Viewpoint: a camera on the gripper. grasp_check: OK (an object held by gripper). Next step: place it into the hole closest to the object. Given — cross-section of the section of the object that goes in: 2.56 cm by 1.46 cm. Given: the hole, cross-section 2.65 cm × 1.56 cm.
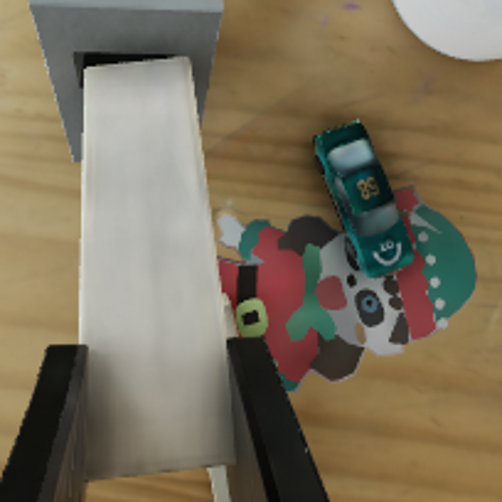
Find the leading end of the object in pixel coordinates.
(140, 76)
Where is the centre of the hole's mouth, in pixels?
(126, 72)
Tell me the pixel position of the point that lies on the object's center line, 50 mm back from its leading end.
(153, 291)
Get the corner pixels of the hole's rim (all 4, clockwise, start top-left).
(71, 51), (178, 54), (174, 90), (79, 88)
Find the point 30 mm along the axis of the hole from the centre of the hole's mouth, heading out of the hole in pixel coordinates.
(118, 178)
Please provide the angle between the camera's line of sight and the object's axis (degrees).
56°
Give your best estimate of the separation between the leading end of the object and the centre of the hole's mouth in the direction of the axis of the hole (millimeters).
3.6 mm
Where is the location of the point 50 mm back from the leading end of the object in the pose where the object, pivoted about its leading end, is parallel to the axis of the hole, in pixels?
(130, 289)
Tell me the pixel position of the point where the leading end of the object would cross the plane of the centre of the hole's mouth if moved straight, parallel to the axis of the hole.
(140, 65)
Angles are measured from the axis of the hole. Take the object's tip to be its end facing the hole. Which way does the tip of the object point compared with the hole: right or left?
Left
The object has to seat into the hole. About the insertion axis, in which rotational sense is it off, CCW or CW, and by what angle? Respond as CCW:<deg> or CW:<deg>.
CCW:6
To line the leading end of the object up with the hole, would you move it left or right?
Left
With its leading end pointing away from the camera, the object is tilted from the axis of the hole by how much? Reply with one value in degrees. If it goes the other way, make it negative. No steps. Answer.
-3
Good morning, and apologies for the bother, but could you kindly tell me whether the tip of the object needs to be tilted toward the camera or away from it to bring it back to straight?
Away
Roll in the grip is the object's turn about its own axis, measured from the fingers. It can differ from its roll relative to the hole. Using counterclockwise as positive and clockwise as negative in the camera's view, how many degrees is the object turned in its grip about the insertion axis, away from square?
+5°
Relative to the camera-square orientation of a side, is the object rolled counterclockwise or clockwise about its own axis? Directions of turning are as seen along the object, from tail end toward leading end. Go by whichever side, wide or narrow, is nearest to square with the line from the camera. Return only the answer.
Counterclockwise
